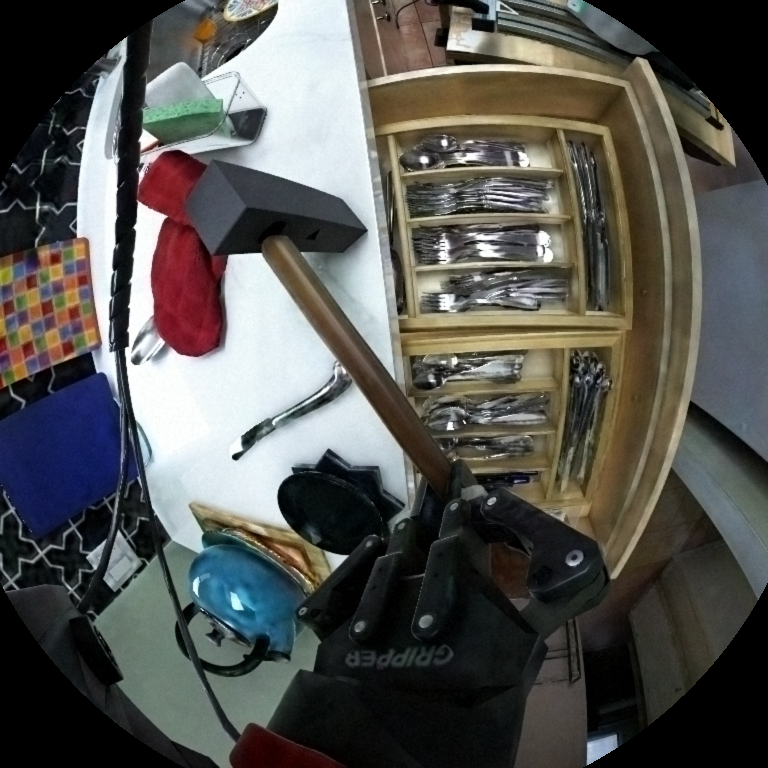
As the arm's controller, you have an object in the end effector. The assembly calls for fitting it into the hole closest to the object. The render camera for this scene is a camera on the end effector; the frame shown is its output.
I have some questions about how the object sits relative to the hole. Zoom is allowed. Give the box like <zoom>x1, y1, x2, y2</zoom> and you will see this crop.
<zoom>230, 210, 360, 340</zoom>
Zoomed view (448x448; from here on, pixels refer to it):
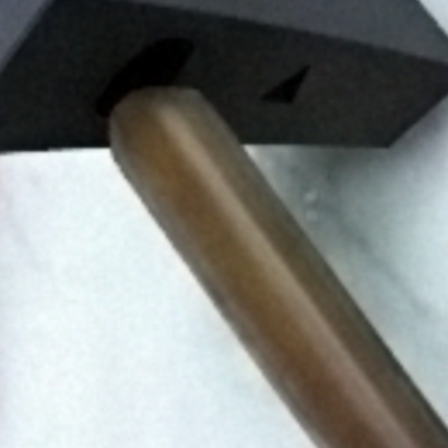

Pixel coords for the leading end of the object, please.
[142, 106]

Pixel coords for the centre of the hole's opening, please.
[144, 77]

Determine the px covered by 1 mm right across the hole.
6.7

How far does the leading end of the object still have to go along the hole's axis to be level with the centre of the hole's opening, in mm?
3 mm

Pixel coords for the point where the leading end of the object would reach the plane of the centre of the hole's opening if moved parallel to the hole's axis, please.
[133, 95]

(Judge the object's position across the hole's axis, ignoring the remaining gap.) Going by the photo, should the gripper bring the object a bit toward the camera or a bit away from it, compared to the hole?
A bit toward the camera, 3 mm.

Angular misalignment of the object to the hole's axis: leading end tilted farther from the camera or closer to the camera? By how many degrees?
1.3° closer

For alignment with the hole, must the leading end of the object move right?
Yes

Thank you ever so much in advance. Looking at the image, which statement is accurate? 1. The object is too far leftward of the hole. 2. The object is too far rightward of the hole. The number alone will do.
1
